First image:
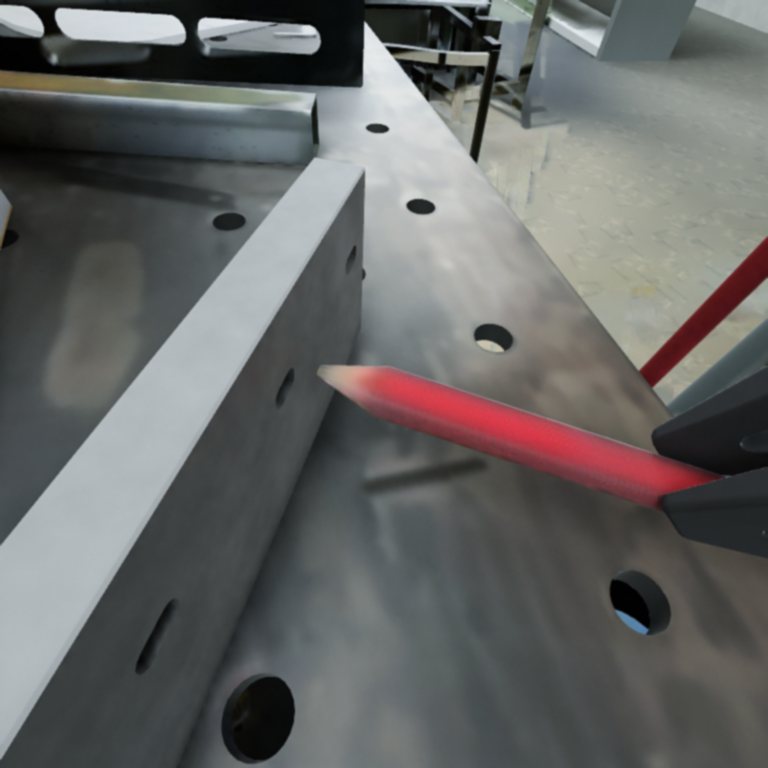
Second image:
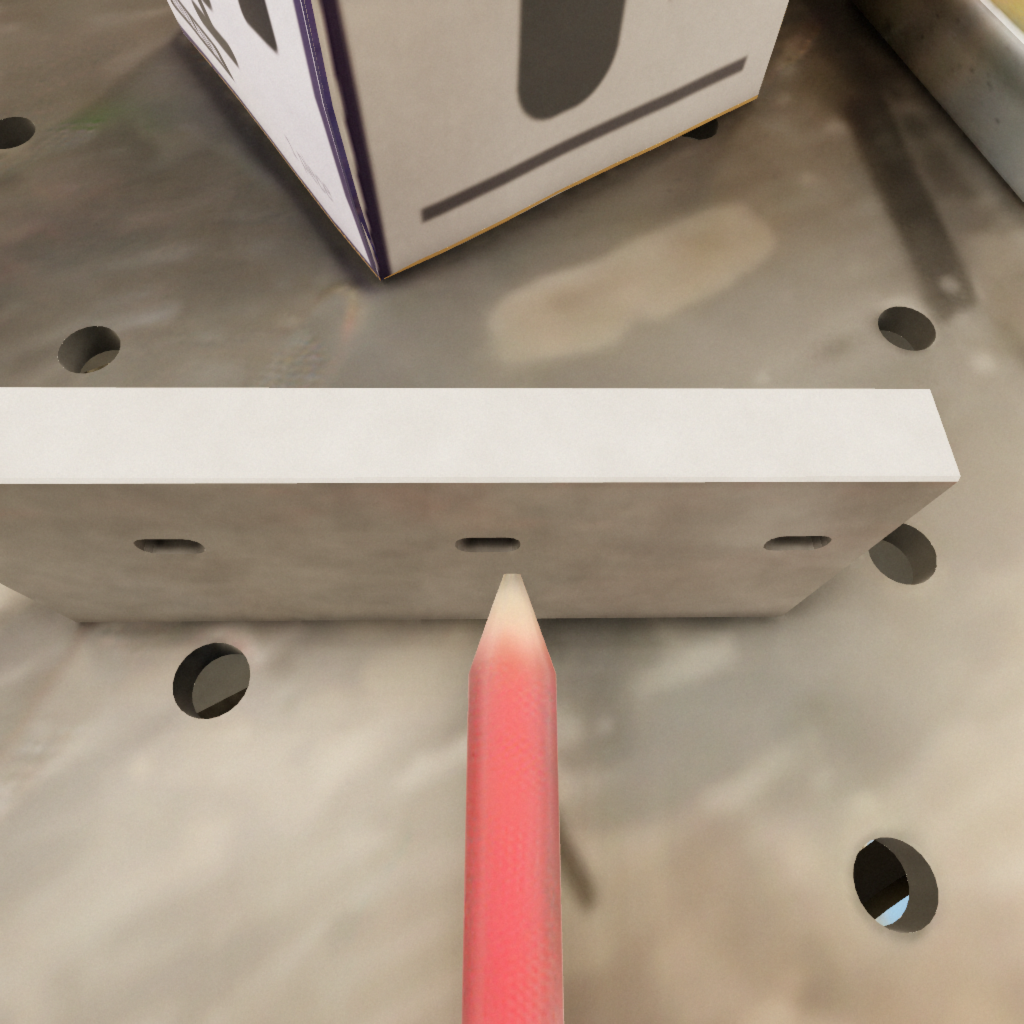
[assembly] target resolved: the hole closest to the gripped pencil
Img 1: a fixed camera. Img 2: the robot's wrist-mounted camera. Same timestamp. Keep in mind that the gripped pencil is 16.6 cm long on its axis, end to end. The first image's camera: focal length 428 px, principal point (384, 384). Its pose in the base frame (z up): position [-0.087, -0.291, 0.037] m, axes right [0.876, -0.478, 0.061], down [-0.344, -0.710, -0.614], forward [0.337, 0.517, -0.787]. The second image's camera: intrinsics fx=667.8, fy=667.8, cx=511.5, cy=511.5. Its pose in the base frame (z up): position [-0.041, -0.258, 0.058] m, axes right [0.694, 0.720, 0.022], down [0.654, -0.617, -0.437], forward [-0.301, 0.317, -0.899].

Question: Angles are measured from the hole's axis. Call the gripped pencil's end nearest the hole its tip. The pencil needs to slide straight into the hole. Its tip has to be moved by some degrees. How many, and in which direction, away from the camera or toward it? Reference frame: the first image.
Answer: 5.1 degrees, away from the camera.
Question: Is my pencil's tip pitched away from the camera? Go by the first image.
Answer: No.
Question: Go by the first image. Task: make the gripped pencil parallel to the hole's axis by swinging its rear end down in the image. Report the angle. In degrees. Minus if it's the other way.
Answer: -4.4
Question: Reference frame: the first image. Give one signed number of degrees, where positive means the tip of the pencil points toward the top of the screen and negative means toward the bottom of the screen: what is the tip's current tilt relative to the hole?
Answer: 4.4
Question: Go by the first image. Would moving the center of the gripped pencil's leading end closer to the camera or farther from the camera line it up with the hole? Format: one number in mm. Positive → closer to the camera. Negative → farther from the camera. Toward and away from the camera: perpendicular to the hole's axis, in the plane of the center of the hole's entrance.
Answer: -1.7
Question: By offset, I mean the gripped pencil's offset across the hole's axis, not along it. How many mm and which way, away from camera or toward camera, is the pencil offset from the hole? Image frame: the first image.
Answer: 1.7 mm toward the camera.
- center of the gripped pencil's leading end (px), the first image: (318, 370)
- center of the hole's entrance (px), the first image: (285, 388)
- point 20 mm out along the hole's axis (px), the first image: (368, 408)
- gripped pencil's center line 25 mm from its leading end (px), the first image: (423, 404)
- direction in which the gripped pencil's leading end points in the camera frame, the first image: [-0.95, -0.31, 0.02]
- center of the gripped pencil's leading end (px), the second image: (512, 574)
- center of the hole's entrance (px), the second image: (487, 545)
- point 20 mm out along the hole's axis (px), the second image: (487, 666)
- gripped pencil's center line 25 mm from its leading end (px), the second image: (512, 747)
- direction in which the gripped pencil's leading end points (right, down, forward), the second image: [0.00, -0.94, 0.33]
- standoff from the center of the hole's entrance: 7.0 mm
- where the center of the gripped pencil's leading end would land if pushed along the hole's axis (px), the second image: (511, 533)
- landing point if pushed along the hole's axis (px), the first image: (289, 363)
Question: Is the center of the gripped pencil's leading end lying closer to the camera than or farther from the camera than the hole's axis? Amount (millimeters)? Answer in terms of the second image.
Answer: 4.7 mm closer
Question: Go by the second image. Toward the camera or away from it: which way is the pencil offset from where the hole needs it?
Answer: Toward
